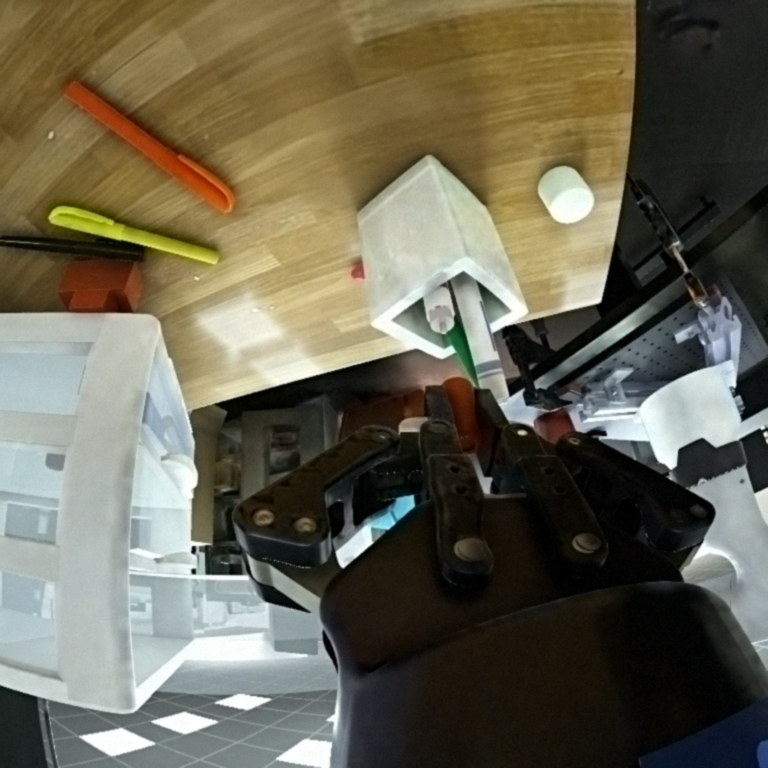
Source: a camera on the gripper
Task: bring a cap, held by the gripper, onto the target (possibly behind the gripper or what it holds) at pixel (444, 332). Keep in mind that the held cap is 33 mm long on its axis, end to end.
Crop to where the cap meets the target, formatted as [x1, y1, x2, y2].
[330, 320, 500, 490]
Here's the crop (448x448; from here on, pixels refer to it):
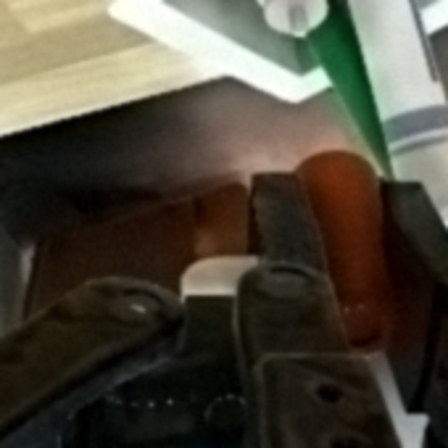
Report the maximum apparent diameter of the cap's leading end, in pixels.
93 px
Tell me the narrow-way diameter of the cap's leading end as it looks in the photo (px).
71 px
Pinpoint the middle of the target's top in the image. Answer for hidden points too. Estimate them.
[301, 33]
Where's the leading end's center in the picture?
[332, 186]
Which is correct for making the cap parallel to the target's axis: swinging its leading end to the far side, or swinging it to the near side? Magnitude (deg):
near side, 26°
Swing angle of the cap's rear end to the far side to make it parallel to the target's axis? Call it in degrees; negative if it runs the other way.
26
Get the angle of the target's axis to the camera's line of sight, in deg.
57°
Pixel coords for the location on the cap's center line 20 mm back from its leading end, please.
[346, 267]
